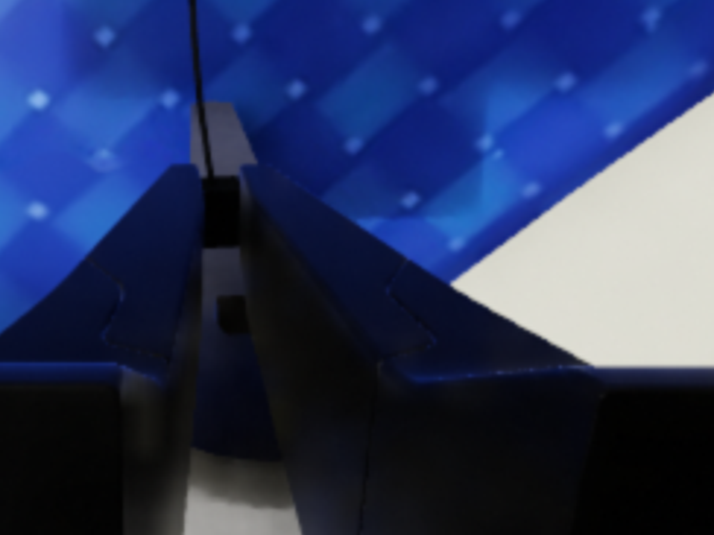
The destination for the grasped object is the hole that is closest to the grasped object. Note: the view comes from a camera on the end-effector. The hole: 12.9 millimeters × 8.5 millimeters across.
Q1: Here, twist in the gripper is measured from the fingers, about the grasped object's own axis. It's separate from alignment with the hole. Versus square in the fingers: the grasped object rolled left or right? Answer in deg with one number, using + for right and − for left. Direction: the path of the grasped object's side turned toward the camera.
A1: 3
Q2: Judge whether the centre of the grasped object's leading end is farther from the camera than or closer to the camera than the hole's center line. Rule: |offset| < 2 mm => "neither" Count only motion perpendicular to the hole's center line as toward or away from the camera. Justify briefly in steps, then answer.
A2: Leading end at (216, 242), hole at (255, 313)
Gap along the axis ≈ 10.8 mm
Pushed straight in, it lands at (219, 301)
Its miss has a component of 11.0 px farther from the camera
Scale that way ≈ 4.46 px/mm
Offset = 11.0 / 4.46 = 2.5 mm
Final answer: Farther
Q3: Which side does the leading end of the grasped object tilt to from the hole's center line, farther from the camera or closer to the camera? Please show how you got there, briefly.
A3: Leading end at (216, 242)
30 mm back along its center line: (224, 66)
If it were straight, that would be at (209, 52)
The difference has a component of 11.5 px closer to the camera
At about 2.73 px/mm, that's 11.5 / 2.73 = 4.2 mm
Its tail end leans asin(4.2 / 30) = 8° that way, so its leading end points farther from the camera
Final answer: Farther
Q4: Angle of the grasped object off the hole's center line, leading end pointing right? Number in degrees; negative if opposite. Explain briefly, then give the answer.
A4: Leading end at (216, 242)
30 mm back along its center line: (224, 66)
If it were straight, that would be at (209, 52)
The difference has a component of 14.8 px right
At about 7.64 px/mm, that's 14.8 / 7.64 = 1.9 mm
Its tail end leans asin(1.9 / 30) = 4° that way, so its leading end points left
Final answer: -4
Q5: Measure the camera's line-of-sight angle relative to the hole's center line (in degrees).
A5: 50
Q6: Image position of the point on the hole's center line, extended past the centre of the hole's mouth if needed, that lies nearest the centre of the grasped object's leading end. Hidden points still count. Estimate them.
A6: (254, 252)
